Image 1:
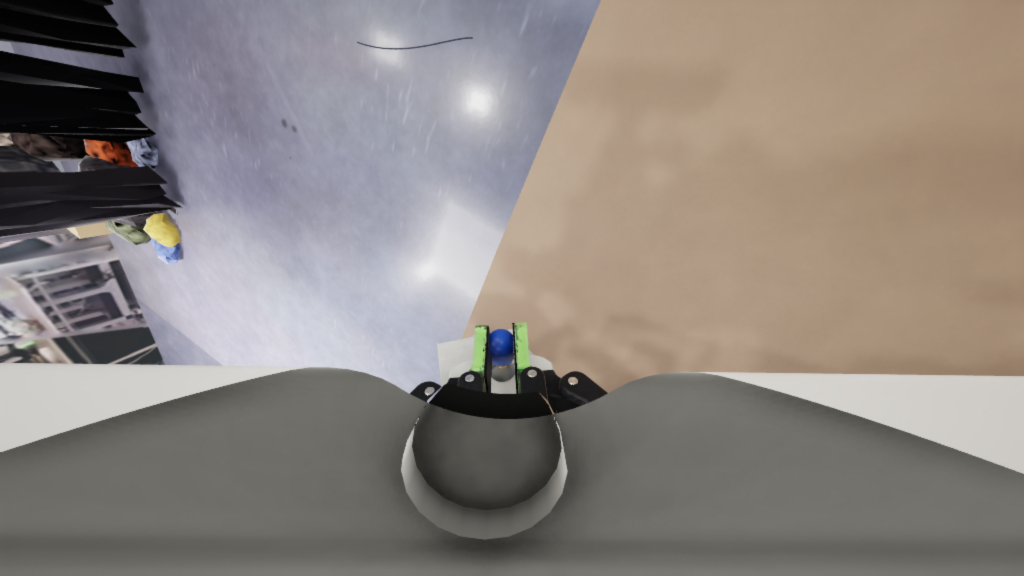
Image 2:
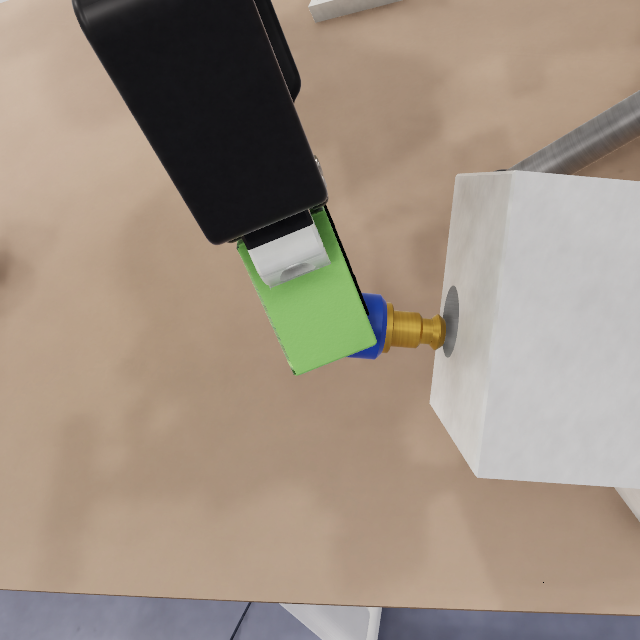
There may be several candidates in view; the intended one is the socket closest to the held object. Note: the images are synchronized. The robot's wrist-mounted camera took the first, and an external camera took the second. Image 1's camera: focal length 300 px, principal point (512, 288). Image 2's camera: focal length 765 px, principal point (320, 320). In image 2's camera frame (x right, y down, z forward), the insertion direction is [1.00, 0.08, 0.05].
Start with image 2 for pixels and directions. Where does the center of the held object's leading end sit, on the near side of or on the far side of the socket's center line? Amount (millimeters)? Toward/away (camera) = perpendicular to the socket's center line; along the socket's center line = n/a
1.1 mm to the far side
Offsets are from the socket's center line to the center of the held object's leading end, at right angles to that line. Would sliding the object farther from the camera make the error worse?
Yes
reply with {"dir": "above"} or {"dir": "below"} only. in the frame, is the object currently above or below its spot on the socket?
{"dir": "below"}
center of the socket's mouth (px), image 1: (502, 367)
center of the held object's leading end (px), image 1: (501, 362)
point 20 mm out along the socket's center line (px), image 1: (502, 357)
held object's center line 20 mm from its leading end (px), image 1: (501, 352)
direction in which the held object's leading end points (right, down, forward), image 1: [-0.01, 0.54, 0.84]
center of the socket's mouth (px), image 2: (450, 321)
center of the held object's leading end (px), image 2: (443, 332)
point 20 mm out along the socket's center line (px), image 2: (377, 315)
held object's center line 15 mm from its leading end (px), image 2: (389, 328)
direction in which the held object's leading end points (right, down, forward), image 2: [0.99, 0.09, 0.08]
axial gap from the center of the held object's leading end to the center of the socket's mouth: 1.5 mm
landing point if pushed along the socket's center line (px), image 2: (448, 333)
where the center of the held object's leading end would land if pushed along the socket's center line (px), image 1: (501, 363)
